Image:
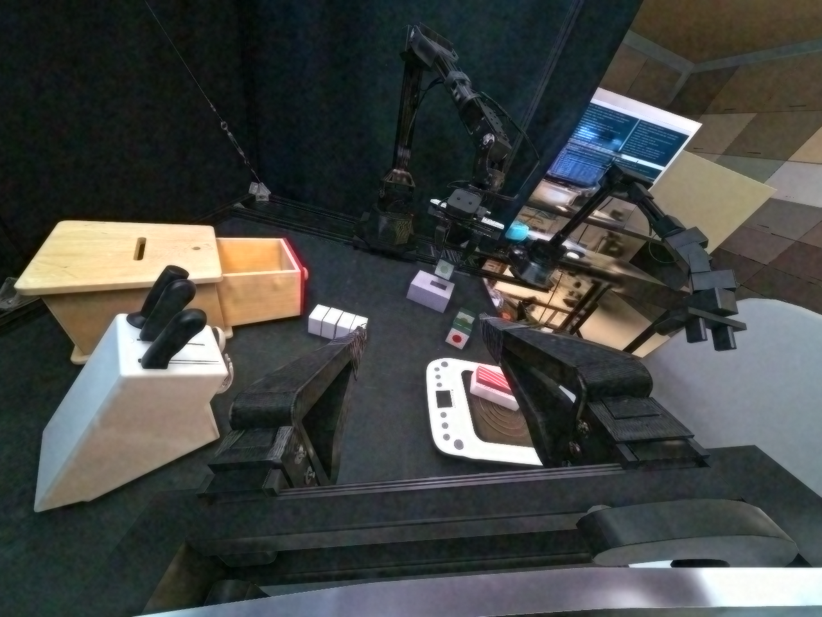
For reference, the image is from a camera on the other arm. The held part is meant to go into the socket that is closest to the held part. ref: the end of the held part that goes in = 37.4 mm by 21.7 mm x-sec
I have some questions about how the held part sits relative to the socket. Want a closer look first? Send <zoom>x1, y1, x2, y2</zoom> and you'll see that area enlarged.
<zoom>390, 210, 490, 310</zoom>
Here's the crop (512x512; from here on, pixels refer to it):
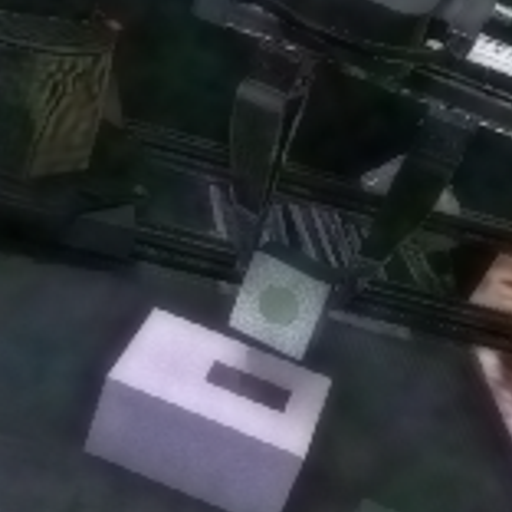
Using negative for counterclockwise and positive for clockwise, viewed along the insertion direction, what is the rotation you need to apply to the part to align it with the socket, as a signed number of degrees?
-9°
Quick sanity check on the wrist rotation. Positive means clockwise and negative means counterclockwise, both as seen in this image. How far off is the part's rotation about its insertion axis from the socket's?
9°
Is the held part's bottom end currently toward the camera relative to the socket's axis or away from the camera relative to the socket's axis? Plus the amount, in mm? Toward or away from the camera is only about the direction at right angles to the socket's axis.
Hard to tell from this view: somewhere between 14.0 mm toward and 0.0 mm. I'd look again from closer, or from another side.
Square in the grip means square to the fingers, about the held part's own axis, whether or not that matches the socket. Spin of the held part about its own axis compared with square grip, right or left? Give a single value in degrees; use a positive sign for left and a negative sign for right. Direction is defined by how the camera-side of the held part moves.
4
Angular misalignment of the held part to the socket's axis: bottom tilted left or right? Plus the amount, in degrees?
0°
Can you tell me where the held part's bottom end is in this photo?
(271, 337)
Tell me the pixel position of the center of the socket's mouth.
(248, 386)
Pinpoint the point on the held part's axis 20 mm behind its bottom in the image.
(287, 297)
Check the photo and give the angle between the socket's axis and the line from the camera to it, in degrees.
63°
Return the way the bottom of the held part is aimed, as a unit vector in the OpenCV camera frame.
[-0.28, 0.79, 0.55]
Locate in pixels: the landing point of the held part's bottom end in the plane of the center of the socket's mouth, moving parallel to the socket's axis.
(249, 390)
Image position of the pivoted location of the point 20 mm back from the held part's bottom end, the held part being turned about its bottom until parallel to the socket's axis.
(286, 298)
